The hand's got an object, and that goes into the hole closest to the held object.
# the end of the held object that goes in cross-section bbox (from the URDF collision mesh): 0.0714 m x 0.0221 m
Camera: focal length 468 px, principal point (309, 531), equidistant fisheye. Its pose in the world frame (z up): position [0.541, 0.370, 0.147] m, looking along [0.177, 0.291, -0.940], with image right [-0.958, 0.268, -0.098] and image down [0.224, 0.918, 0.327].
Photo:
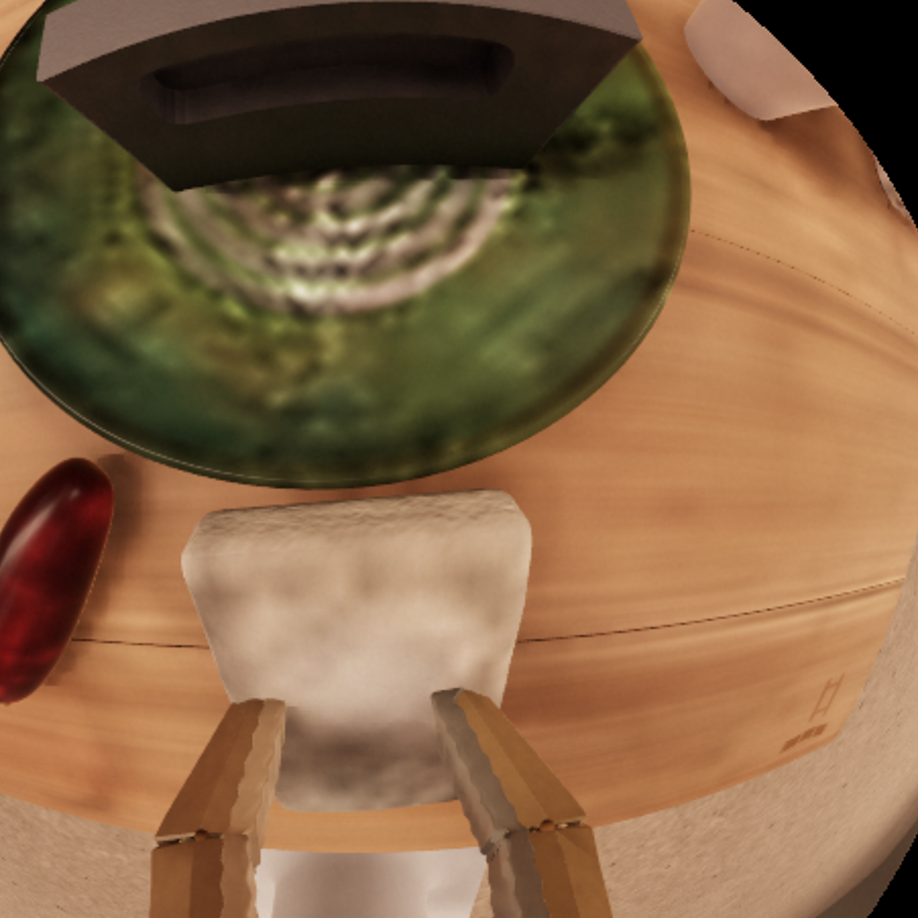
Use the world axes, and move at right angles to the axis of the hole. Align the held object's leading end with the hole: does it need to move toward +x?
no

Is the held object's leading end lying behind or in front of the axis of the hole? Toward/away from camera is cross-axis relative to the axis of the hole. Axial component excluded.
behind

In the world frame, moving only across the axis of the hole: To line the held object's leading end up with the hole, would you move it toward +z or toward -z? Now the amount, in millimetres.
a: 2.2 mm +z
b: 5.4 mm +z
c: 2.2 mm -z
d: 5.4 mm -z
a

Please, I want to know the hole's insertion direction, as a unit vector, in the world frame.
[-0.18, -0.98, 0.00]

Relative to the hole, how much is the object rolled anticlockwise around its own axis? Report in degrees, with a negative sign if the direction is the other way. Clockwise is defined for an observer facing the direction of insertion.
-1

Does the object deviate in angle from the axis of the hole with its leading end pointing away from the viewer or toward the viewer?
toward

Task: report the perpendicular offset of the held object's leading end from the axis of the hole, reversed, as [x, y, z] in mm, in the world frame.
[-2.9, 0.5, 2.2]

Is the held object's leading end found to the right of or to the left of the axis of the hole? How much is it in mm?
2.9 mm left

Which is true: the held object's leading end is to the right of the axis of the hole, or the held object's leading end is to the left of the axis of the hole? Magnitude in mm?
2.9 mm left

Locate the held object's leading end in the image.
(354, 512)

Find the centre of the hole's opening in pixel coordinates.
(327, 71)

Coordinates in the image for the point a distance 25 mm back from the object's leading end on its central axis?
(362, 610)

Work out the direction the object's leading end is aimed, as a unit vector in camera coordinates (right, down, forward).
[-0.12, -0.86, -0.50]

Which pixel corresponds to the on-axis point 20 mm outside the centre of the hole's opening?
(337, 148)

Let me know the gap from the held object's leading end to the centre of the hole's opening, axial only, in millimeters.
91.8

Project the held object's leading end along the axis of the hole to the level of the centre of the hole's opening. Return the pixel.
(313, 78)

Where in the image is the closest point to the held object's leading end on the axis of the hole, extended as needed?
(370, 514)

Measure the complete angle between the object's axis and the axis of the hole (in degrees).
11
